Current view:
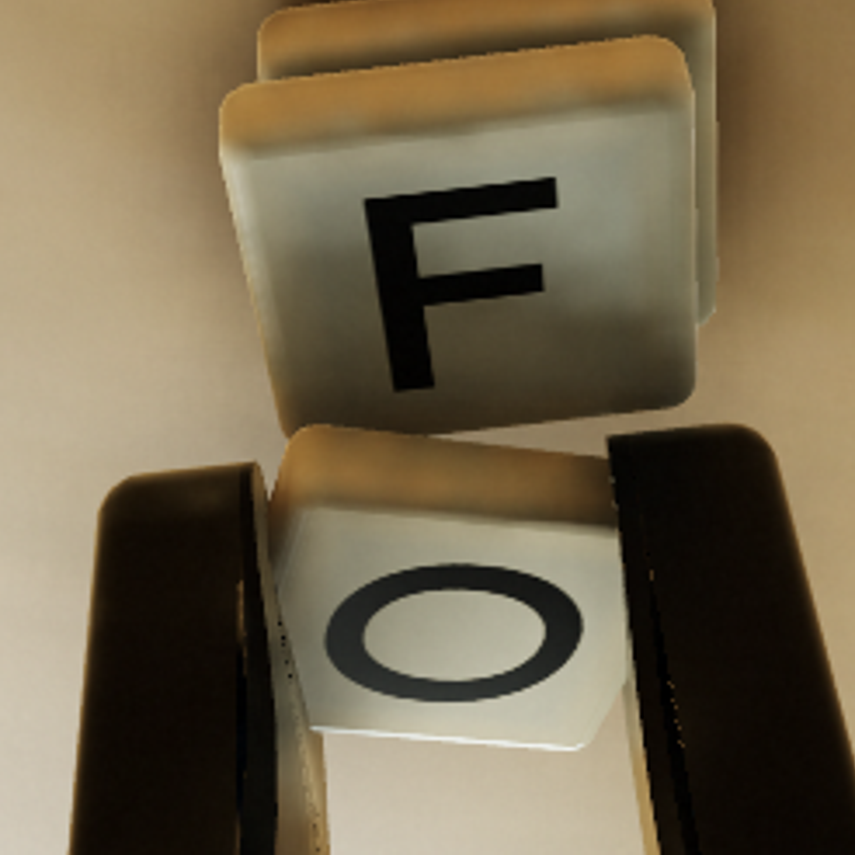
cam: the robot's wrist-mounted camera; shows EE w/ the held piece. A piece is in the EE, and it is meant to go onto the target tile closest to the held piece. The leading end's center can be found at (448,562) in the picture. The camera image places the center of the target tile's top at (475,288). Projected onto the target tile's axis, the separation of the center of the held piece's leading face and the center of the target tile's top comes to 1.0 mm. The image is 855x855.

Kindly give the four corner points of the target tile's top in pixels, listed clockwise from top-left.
(210,139), (700,81), (703,416), (282,465)
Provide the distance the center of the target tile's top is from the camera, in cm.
8.2 cm
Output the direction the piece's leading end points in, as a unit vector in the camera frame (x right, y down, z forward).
[-0.06, -0.70, 0.72]
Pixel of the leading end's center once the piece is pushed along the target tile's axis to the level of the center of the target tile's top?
(447,546)
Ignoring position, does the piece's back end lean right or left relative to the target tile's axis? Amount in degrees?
0°
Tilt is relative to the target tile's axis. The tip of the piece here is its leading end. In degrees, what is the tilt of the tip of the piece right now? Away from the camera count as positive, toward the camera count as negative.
-3°
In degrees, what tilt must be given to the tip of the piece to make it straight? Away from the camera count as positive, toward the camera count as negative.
+3°
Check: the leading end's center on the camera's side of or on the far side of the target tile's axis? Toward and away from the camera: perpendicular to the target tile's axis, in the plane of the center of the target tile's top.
far side
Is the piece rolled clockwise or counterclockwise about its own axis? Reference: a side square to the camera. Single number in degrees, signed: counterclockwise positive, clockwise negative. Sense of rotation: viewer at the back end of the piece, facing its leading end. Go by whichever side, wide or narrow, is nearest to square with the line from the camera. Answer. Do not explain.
-18
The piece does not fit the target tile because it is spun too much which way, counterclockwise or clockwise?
clockwise
